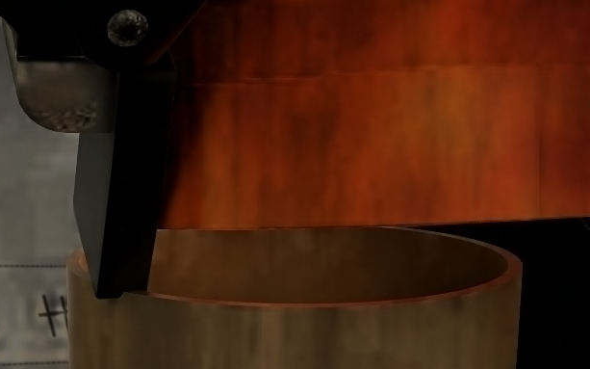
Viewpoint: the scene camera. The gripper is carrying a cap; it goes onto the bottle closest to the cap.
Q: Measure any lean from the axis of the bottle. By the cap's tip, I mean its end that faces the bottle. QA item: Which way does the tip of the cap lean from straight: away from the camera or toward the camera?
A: The tip leans 7.0° toward the camera.
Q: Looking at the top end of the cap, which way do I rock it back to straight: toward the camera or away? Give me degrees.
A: Toward the camera, 7.0°
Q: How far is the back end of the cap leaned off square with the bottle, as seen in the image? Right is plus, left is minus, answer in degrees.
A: -2.7°
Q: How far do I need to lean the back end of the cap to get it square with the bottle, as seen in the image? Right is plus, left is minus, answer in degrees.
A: 2.7°
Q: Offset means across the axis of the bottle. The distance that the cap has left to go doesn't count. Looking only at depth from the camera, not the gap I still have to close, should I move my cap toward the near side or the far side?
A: Toward the far side.
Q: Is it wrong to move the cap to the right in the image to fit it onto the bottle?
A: Yes
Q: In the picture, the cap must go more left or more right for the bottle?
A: More left
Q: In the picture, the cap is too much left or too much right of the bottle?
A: Too much right
